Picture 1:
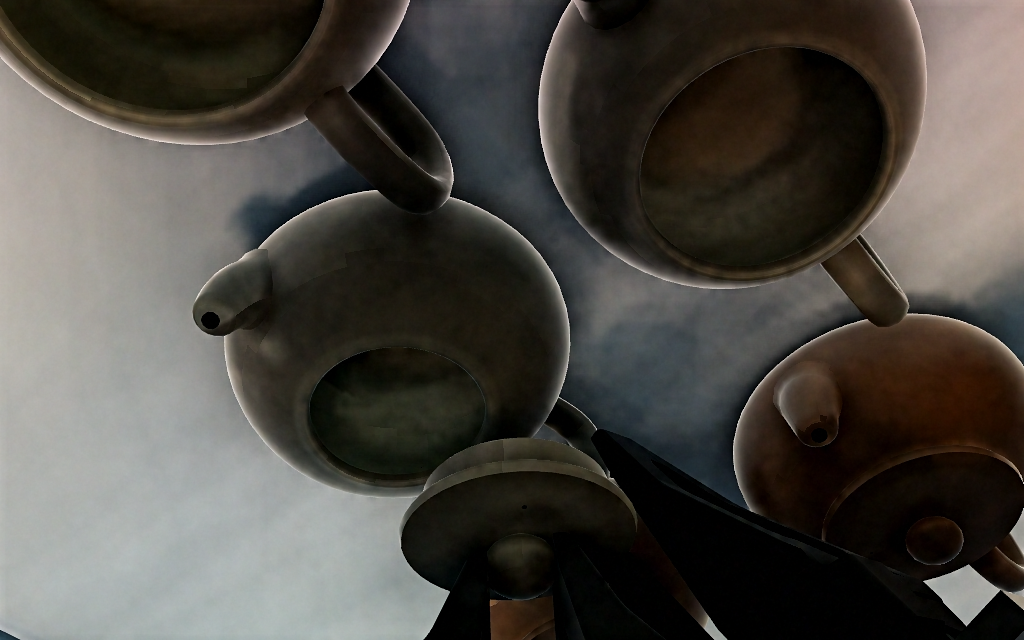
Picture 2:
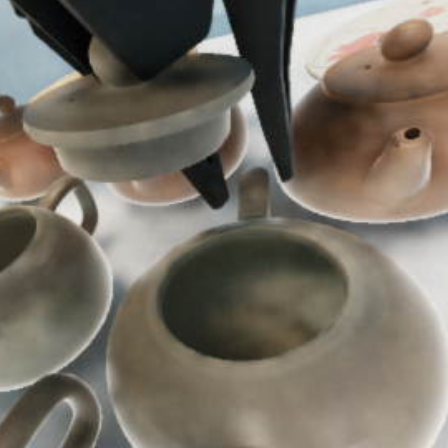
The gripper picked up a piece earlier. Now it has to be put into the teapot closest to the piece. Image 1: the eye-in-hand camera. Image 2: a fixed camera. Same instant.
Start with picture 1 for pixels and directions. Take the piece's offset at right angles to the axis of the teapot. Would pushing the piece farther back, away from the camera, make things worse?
No
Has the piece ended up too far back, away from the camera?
No
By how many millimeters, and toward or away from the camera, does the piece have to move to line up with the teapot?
6.0 mm away from the camera.
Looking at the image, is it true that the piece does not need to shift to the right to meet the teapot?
Yes
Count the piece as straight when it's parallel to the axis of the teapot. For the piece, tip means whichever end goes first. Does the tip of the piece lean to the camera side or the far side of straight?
It leans to the camera side, by 8°.
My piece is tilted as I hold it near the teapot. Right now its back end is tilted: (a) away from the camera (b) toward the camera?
a
